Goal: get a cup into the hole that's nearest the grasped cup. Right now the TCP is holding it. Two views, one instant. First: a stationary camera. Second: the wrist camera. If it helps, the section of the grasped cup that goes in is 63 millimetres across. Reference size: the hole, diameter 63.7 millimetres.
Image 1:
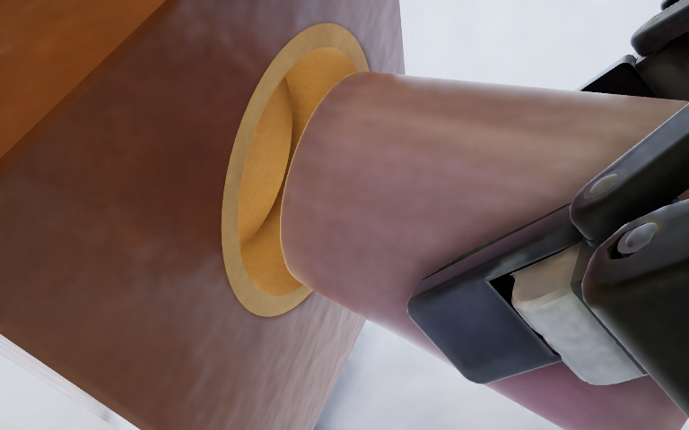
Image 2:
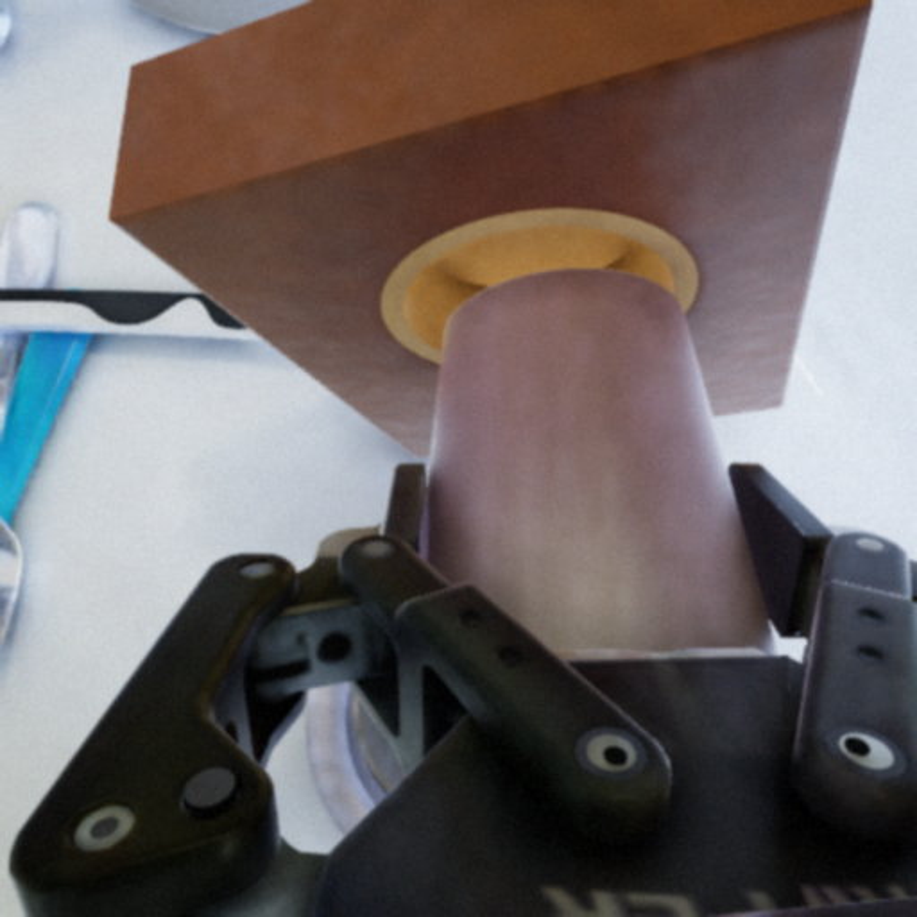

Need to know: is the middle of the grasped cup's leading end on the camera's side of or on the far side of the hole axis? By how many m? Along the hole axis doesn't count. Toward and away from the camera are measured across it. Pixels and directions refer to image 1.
0.0067 m to the far side

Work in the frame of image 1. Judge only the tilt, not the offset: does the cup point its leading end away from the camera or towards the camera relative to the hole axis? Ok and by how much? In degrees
1° towards

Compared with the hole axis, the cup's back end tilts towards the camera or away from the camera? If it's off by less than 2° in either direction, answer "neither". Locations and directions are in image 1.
neither

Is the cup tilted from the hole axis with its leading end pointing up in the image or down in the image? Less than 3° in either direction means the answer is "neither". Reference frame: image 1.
neither
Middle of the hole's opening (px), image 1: (312, 176)
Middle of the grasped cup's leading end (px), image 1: (333, 178)
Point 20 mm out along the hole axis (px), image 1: (385, 196)
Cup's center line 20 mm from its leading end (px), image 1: (404, 200)
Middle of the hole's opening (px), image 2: (536, 308)
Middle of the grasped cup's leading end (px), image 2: (560, 325)
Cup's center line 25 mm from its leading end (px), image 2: (567, 422)
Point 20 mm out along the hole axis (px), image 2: (542, 385)
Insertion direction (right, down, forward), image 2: [-0.03, -0.95, 0.32]
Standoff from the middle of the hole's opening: 0.0028 m
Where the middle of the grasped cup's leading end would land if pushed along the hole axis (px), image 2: (559, 314)
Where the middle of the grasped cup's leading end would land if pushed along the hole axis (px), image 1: (324, 176)

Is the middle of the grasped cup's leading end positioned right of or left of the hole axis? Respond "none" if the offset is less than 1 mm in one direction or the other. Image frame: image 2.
Right

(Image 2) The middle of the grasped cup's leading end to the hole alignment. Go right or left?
Left
